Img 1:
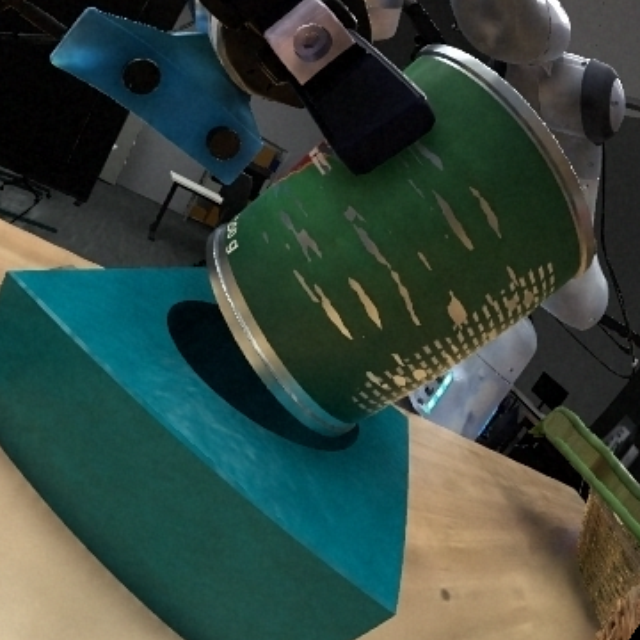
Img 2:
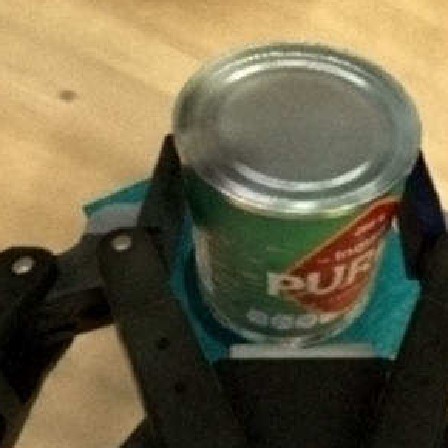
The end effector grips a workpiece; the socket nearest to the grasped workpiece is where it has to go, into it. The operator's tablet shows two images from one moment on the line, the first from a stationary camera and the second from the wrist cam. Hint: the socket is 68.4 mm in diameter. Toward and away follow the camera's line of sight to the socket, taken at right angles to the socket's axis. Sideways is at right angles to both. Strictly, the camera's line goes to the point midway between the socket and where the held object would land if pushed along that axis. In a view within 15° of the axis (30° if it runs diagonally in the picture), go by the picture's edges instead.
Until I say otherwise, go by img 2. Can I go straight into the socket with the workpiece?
Not yet. Tilt the workpiece's tail end 9° right and 20° toward the bottom of the picture, pivoting on its leading end. Move the workpiece 3.6 mm left. Then slide it straight in.
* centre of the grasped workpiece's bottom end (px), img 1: (288, 325)
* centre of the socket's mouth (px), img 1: (269, 366)
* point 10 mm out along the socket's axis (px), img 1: (287, 339)
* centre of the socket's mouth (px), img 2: (272, 266)
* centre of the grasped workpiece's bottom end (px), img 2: (288, 259)
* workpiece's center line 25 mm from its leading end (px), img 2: (292, 221)
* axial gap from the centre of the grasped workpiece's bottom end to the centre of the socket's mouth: 14.2 mm
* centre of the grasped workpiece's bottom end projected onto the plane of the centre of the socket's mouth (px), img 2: (281, 266)
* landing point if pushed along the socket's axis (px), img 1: (261, 365)

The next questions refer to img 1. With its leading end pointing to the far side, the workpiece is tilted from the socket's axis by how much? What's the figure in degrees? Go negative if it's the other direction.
+6

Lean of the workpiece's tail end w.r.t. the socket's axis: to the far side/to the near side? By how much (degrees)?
6° to the near side

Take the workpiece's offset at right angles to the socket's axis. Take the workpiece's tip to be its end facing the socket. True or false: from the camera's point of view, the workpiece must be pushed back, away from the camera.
True
